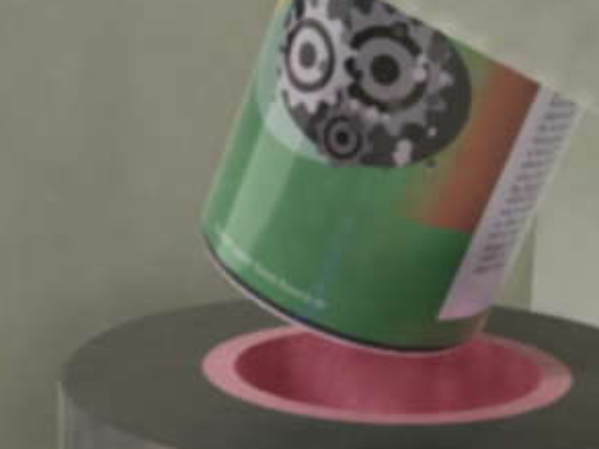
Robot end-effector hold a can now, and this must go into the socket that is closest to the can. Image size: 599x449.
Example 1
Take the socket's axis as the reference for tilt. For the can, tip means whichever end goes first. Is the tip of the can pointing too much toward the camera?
No

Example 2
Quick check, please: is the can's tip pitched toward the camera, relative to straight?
No

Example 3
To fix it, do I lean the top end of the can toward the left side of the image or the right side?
Left side

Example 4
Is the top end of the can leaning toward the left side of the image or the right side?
Right side
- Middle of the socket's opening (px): (390, 367)
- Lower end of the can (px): (342, 276)
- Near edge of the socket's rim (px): (391, 413)
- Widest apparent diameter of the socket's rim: 308 px
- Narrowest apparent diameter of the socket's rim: 85 px
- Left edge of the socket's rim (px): (234, 361)
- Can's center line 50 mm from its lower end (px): (424, 77)
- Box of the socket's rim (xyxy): [234, 328, 542, 413]
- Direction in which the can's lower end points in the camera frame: [-0.41, 0.82, 0.40]
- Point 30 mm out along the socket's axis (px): (396, 236)
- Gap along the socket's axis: 20 mm
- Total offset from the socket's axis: 11 mm
